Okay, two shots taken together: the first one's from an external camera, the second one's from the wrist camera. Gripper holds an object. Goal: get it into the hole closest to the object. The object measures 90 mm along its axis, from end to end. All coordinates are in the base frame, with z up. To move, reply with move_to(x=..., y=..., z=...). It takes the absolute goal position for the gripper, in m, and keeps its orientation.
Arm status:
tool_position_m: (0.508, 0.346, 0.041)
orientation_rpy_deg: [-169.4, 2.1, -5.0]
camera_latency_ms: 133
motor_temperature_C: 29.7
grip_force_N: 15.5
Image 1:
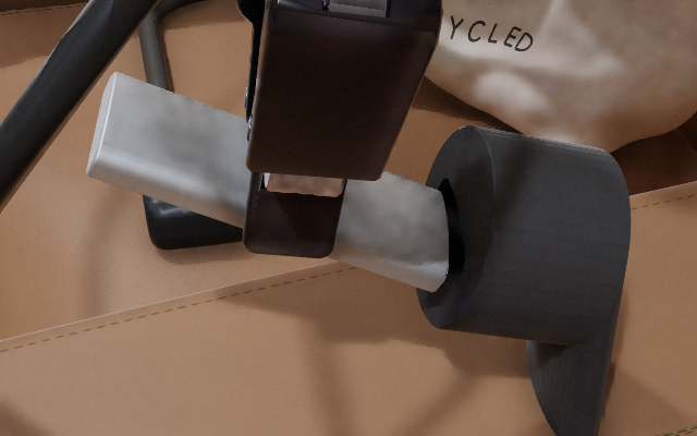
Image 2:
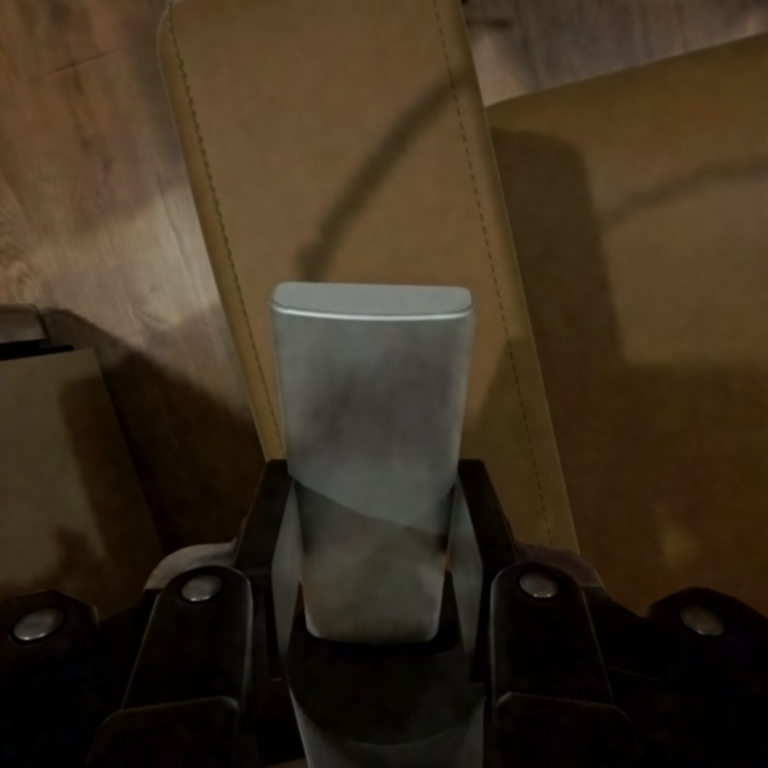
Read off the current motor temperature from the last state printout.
29.7 C
